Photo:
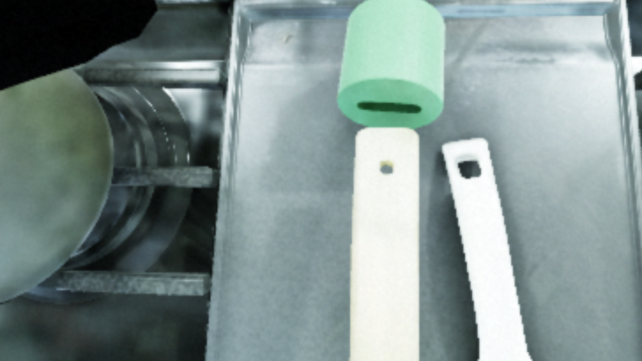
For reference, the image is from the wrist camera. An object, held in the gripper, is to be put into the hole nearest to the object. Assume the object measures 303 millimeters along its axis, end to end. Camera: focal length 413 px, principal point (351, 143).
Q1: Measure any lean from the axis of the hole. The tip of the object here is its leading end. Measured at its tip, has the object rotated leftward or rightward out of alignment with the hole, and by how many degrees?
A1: Leftward, 4°
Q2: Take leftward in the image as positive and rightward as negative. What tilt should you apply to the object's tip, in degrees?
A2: -4°
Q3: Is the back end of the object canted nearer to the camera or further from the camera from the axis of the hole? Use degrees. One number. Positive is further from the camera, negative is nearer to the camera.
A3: 1
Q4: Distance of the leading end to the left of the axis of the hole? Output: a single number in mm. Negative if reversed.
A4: 0.0
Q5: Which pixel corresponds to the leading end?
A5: (387, 130)
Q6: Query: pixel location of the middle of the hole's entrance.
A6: (389, 107)
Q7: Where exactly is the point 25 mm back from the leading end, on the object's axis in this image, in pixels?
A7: (387, 186)
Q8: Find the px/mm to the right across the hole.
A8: 2.3
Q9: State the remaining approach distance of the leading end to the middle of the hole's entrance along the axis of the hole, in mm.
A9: 11.4 mm
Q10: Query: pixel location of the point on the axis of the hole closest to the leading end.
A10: (387, 130)
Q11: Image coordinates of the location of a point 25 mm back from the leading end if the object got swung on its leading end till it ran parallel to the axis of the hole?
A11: (382, 186)
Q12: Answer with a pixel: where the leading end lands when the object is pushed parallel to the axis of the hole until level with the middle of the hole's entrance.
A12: (389, 107)
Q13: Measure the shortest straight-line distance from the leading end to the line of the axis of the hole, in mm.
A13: 0.1
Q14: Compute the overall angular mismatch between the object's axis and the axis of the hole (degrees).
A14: 4
